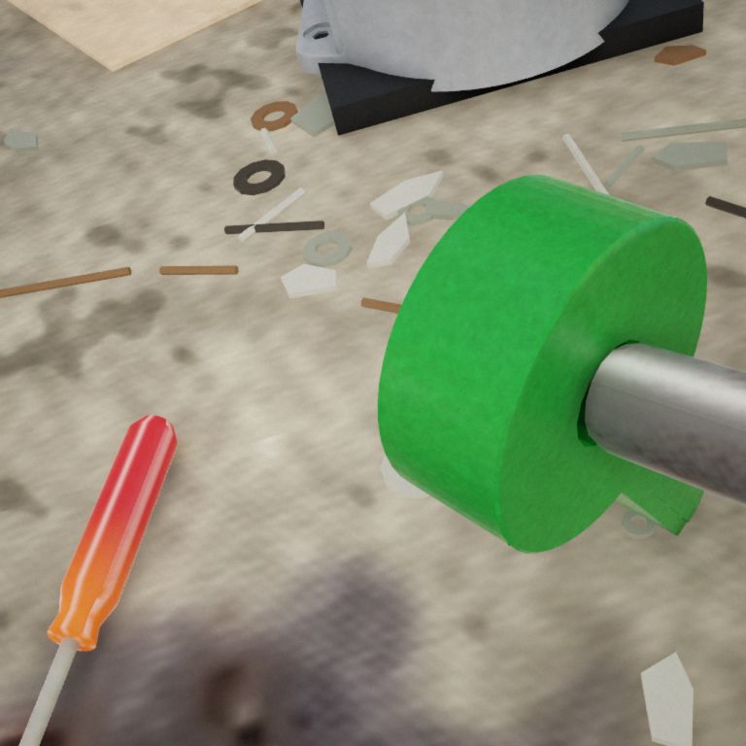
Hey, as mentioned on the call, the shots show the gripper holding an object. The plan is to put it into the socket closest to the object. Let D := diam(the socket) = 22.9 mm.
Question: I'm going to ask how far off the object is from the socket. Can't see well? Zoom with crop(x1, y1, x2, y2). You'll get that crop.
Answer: crop(496, 290, 746, 540)
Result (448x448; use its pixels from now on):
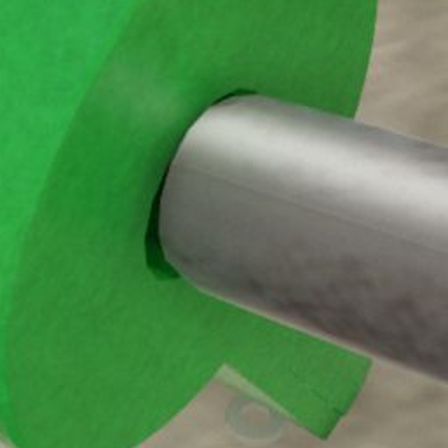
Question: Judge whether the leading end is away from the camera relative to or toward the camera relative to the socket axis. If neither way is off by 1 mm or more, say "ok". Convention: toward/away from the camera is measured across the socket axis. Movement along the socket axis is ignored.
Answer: toward
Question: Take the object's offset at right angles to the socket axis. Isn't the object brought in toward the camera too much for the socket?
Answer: Yes
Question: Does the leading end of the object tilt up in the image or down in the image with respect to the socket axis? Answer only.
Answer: down
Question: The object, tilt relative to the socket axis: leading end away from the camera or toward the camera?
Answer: away
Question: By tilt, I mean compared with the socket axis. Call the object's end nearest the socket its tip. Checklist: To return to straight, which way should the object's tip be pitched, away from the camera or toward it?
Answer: The tip should be pitched 7.2° toward the camera.
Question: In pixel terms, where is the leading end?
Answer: (214, 187)
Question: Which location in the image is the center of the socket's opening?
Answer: (207, 185)
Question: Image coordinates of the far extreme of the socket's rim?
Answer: (243, 203)
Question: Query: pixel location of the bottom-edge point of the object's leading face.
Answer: (179, 278)
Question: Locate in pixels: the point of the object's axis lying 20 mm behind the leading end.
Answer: (387, 244)
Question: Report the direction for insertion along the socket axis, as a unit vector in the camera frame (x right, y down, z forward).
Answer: [-0.71, -0.39, 0.59]
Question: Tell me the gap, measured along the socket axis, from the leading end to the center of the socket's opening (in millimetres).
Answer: 2.7 mm
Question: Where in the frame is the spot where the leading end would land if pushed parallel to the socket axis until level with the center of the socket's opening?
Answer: (193, 176)
